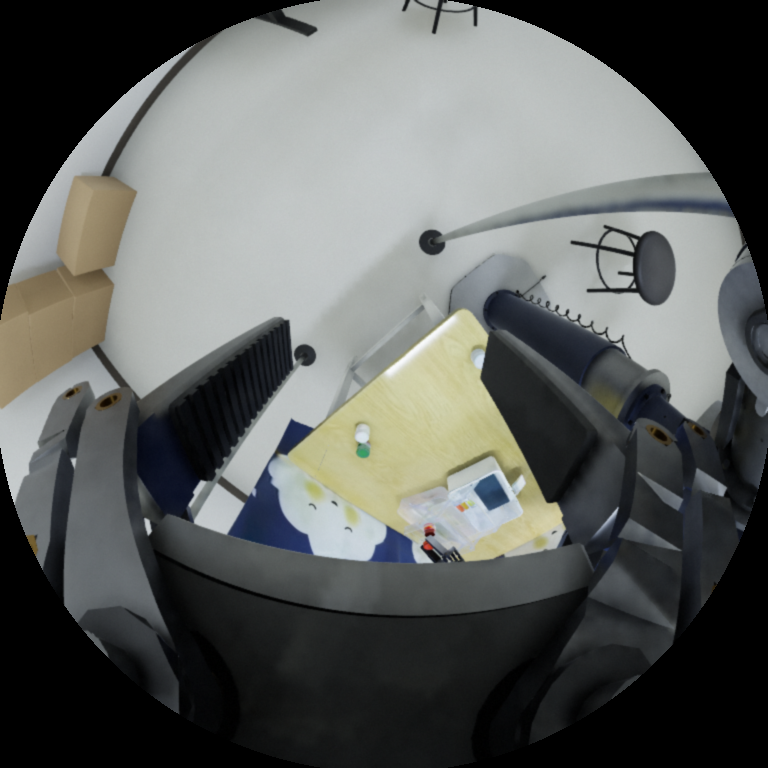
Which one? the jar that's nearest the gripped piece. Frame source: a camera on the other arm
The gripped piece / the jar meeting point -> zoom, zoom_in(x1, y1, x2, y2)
zoom_in(390, 490, 490, 590)
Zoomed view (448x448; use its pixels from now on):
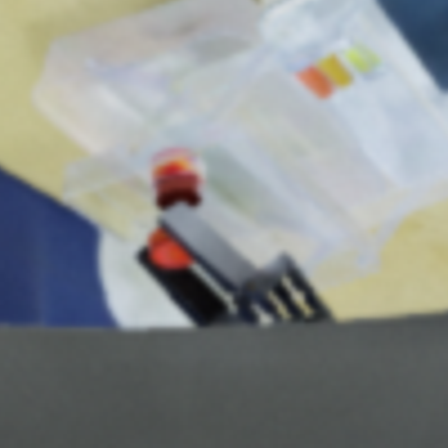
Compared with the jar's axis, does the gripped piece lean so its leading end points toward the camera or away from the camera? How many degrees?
Away, 3°
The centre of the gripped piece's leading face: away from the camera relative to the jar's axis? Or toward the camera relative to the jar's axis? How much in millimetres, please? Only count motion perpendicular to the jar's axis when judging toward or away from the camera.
Unclear from this view: probably between 8 mm away and 31 mm away. I'd look again from closer, or from another side.
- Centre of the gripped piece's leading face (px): [175, 238]
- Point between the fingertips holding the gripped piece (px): [160, 230]
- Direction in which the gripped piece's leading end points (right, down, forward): [0.03, -0.41, 0.91]
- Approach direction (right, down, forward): [0.04, -0.46, 0.89]
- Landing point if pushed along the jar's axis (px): [173, 212]
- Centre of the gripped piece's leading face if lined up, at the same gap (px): [180, 226]
